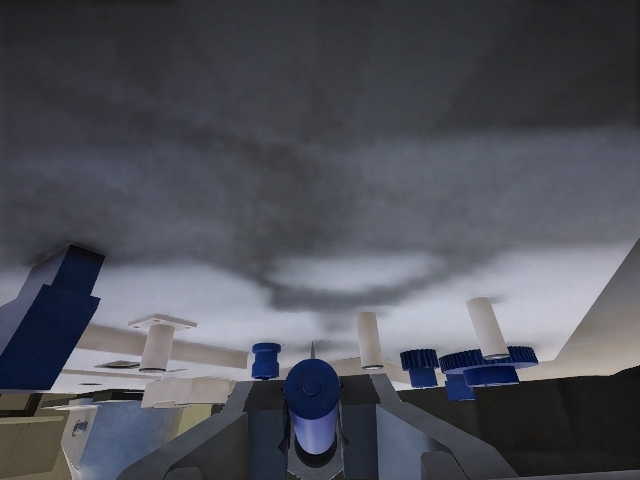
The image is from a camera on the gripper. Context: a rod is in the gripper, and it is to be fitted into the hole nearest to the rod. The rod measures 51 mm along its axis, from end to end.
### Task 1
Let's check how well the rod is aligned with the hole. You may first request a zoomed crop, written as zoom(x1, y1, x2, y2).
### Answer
zoom(230, 320, 390, 480)
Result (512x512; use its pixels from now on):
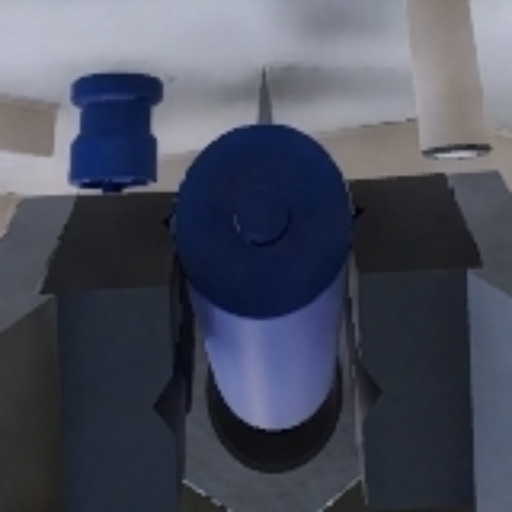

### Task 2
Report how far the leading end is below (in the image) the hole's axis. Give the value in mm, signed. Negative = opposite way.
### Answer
-4.0

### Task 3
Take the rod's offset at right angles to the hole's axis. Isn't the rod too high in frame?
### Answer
Yes

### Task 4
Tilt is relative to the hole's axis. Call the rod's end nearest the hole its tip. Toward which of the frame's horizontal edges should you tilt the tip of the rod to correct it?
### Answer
Toward the top edge

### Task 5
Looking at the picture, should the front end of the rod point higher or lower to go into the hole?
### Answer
higher

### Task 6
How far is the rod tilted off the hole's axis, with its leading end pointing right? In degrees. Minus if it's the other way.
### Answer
1
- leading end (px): (275, 353)
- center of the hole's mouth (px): (274, 384)
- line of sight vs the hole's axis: 4°
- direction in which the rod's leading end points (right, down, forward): [0.01, 0.70, 0.71]
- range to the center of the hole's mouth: 14.5 cm
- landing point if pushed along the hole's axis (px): (275, 348)
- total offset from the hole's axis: 4.0 mm
